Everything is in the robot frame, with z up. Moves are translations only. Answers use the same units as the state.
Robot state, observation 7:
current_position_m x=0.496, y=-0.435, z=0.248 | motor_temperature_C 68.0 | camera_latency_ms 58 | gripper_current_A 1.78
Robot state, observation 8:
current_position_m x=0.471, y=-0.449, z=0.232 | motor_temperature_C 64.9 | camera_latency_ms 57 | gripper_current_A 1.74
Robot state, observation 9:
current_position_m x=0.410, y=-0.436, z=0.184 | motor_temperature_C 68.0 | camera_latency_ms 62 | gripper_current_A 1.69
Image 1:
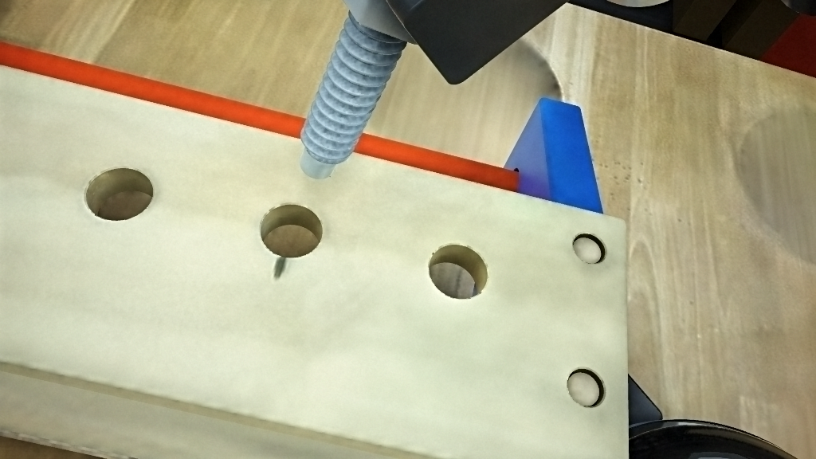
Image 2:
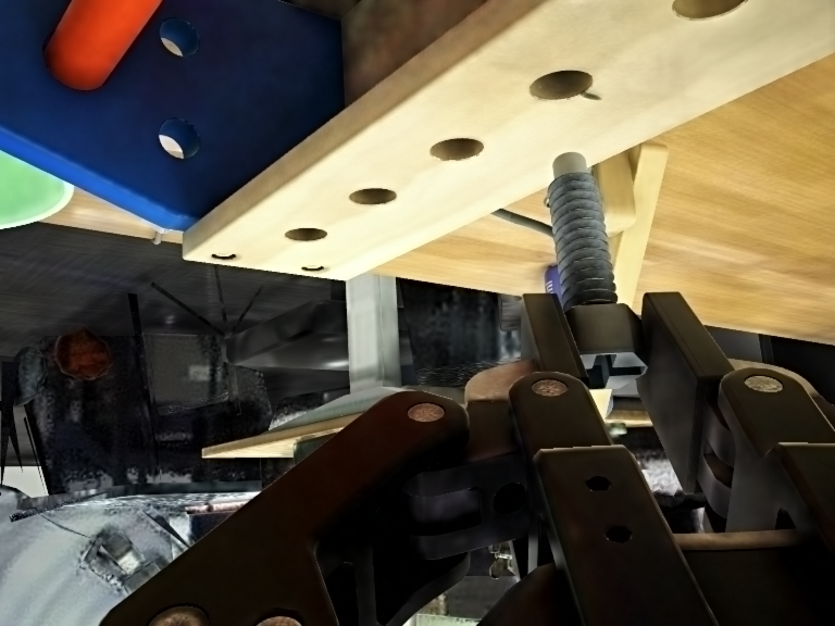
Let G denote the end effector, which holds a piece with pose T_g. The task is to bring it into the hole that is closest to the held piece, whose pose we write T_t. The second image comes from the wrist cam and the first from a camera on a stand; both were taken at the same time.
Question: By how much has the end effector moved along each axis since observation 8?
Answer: x=-0.061, y=0.013, z=-0.048
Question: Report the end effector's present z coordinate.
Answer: 0.184
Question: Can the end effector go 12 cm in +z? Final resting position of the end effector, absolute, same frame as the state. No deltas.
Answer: x=0.410, y=-0.436, z=0.304
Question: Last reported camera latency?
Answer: 62 ms
